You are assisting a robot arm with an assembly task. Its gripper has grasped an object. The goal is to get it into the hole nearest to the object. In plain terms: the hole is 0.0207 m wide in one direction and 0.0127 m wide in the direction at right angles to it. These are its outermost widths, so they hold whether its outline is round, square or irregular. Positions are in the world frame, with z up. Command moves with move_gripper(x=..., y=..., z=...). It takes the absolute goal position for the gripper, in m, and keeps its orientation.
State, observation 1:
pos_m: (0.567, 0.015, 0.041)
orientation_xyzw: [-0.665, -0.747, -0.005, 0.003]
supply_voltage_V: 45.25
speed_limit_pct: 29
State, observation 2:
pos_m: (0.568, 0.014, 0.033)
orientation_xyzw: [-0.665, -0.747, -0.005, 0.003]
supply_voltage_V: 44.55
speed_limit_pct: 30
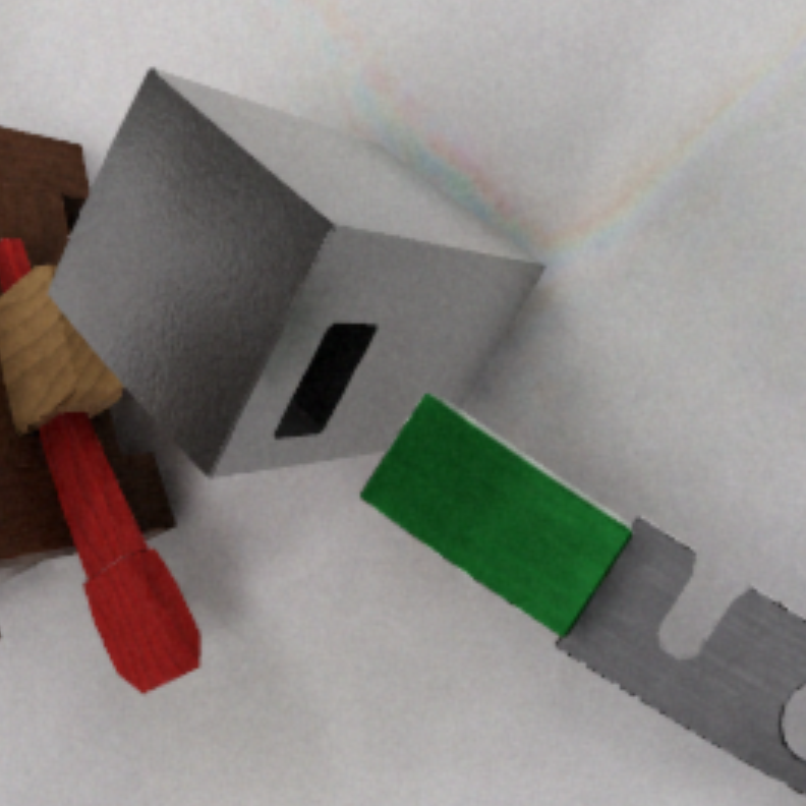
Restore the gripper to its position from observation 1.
move_gripper(x=0.567, y=0.015, z=0.041)
